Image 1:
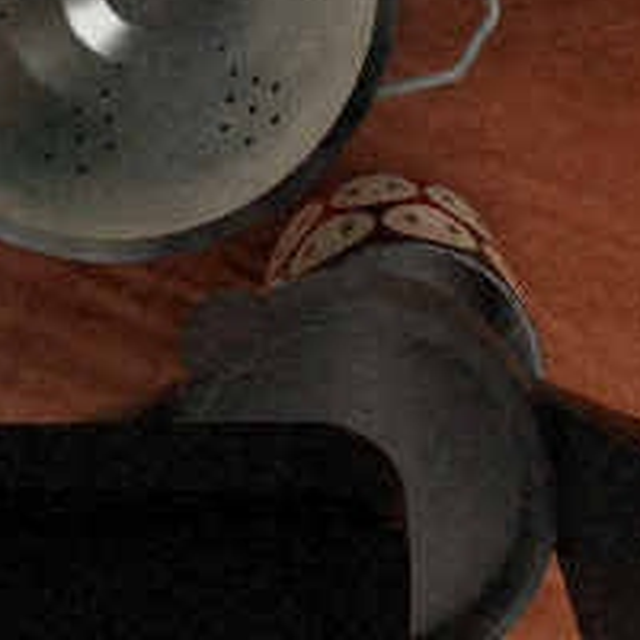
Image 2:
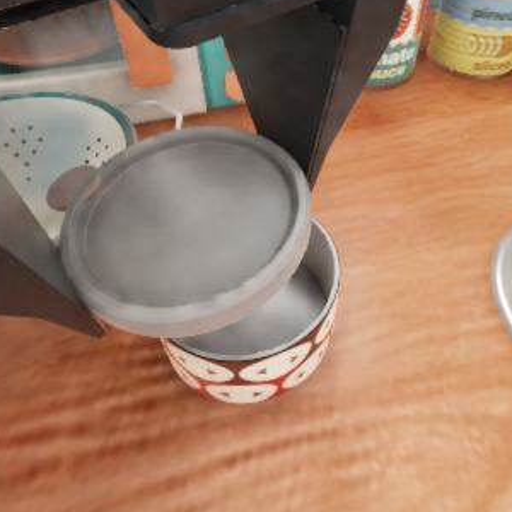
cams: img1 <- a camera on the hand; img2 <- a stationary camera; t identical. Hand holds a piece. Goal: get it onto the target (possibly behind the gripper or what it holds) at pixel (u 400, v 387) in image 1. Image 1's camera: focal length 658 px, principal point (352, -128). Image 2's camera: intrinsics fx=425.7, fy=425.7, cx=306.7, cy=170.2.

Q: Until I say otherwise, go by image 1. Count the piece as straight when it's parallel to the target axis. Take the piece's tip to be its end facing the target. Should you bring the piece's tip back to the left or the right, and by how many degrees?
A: The left, 4°
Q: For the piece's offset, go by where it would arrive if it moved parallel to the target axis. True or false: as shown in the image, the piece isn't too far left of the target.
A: False
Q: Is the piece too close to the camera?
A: Yes.
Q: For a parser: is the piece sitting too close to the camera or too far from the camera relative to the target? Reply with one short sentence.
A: It is too close to the camera.
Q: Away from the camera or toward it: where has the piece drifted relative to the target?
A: Toward it
